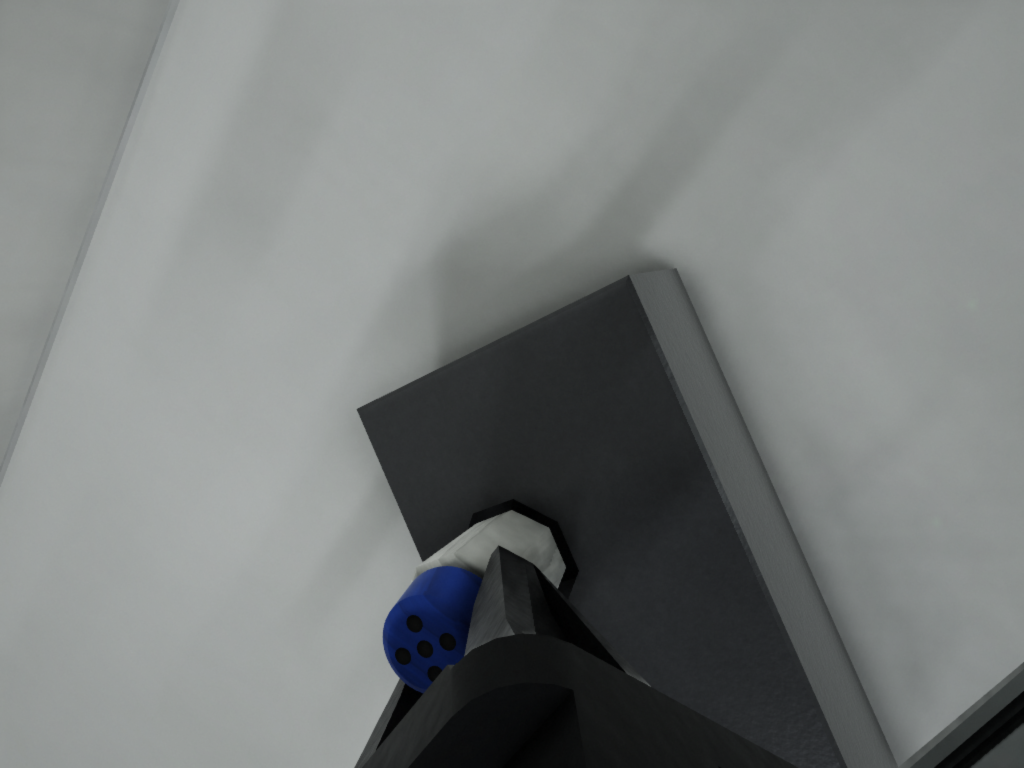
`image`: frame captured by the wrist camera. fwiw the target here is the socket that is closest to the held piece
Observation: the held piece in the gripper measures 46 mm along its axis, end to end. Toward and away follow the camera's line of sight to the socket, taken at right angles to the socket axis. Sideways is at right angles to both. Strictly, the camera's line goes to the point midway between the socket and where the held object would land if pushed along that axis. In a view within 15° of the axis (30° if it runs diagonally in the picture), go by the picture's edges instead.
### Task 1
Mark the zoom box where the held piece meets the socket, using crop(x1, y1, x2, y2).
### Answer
crop(320, 390, 690, 760)
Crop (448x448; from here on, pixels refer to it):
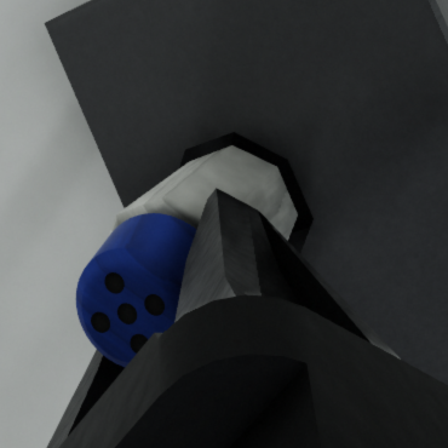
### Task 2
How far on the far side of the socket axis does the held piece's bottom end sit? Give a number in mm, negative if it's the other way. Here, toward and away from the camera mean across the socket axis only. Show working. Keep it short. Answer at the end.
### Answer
Leading end at (237, 206), socket at (238, 208)
Gap along the axis ≈ 4.0 mm
Pushed straight in, it lands at (246, 198)
Its miss has a component of 12.4 px toward the camera
Scale that way ≈ 4.46 px/mm
Offset = 12.4 / 4.46 = 2.8 mm
=> -2.8
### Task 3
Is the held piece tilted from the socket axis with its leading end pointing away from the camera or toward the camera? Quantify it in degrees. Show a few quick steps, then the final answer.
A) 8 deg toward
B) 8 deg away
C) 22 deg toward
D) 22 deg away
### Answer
If it were straight, the held piece would be seen about 35° from end-on
It's seen about 27° from end-on
Its back end leans 35 - 27 = 8° toward the camera, so its leading end points away from the camera
=> B
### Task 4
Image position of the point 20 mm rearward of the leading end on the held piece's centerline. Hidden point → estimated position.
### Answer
(197, 245)
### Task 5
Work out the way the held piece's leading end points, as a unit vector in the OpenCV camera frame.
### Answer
[0.33, -0.10, 0.94]
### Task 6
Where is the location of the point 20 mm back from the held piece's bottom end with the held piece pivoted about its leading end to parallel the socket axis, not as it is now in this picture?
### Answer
(184, 252)
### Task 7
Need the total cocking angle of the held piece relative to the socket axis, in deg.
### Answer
8
